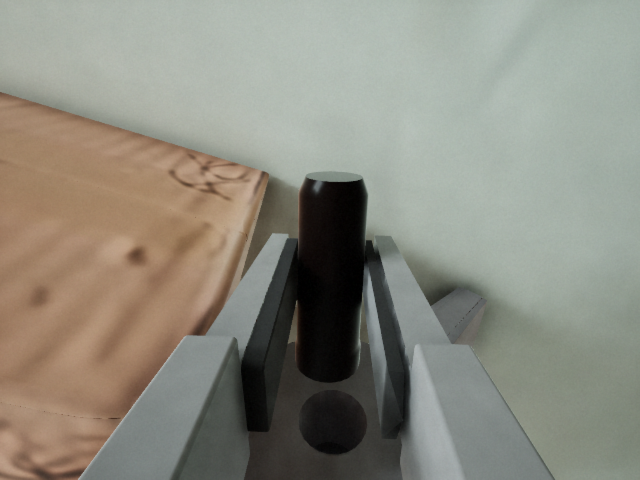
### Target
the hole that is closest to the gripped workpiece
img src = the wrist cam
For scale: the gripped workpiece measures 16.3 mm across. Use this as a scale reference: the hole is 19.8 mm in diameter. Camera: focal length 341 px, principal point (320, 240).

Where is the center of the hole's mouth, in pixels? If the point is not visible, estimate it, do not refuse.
(332, 419)
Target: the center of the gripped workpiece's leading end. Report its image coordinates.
(327, 359)
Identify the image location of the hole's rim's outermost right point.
(367, 421)
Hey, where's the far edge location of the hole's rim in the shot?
(333, 389)
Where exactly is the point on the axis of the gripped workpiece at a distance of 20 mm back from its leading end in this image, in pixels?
(329, 290)
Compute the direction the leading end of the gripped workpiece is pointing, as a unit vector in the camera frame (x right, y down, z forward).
[-0.02, 0.93, 0.36]
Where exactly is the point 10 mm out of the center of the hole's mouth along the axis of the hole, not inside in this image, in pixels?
(333, 396)
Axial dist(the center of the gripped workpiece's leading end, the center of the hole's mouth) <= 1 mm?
no
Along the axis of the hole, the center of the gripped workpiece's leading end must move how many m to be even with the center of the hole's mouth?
0.024 m
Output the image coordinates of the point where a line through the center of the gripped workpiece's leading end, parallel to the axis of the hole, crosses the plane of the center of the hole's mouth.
(325, 418)
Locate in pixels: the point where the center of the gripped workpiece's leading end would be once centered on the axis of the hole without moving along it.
(335, 359)
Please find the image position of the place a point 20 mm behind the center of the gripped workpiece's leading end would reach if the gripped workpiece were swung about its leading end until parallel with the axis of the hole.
(329, 296)
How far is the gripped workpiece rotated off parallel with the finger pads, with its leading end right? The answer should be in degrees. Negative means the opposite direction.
-1
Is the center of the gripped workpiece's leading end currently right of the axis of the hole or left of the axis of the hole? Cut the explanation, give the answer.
left
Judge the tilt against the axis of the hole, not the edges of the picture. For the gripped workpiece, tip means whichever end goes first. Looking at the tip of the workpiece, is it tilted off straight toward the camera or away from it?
Toward
